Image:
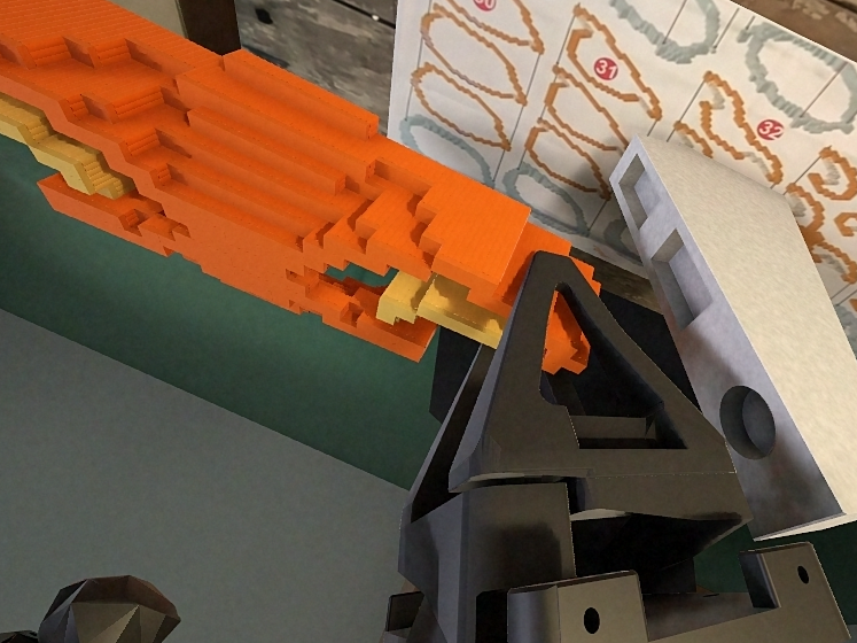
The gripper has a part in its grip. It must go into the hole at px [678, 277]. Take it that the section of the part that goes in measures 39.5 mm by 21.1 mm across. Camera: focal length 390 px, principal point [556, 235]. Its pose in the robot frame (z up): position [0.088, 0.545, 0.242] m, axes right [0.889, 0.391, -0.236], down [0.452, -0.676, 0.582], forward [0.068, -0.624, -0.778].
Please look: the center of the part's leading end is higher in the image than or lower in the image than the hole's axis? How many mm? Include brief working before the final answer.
Leading end at [591, 325], hole at [678, 277]
Gap along the axis ≈ 40.4 mm
Pushed straight in, it lands at [673, 332]
Its miss has a component of 55.3 px down in the image
Scale that way ≈ 2.32 px/mm
Offset = 55.3 / 2.32 = 23.8 mm
Answer: 23.8 mm lower
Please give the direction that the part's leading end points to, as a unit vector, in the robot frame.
[1.00, -0.02, -0.06]
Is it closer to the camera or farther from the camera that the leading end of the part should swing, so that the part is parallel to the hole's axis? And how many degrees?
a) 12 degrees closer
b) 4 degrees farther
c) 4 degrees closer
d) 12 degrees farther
d
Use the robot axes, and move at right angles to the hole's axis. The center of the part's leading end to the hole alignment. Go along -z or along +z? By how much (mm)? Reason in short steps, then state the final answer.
Move down in the image ≈ -23.8 mm, along [0.33, -0.62, 0.71]
Move farther from the camera ≈ -0.3 mm, along [-0.24, -0.78, -0.58]
z: -23.8 × 0.71 + -0.3 × -0.58 = -16.7 mm
Answer: 16.7 mm -z
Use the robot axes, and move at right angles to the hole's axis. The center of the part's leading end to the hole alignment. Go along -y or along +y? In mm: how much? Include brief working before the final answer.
Move down in the image ≈ -23.8 mm, along [0.33, -0.62, 0.71]
Move farther from the camera ≈ -0.3 mm, along [-0.24, -0.78, -0.58]
y: -23.8 × -0.62 + -0.3 × -0.78 = 15.0 mm
Answer: 15.0 mm +y
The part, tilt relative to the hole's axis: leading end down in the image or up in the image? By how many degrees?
18 degrees down
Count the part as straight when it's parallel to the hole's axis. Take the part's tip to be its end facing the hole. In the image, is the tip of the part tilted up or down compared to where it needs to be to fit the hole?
down
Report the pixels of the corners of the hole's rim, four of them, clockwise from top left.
[675, 227], [714, 301], [681, 332], [650, 259]
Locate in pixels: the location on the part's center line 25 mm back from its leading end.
[534, 299]
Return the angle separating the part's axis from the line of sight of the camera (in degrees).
73
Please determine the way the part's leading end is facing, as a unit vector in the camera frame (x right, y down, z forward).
[0.89, 0.43, 0.12]
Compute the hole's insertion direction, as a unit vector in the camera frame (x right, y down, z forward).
[0.92, 0.16, 0.37]
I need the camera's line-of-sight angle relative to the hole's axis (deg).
51
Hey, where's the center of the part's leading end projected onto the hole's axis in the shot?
[597, 265]
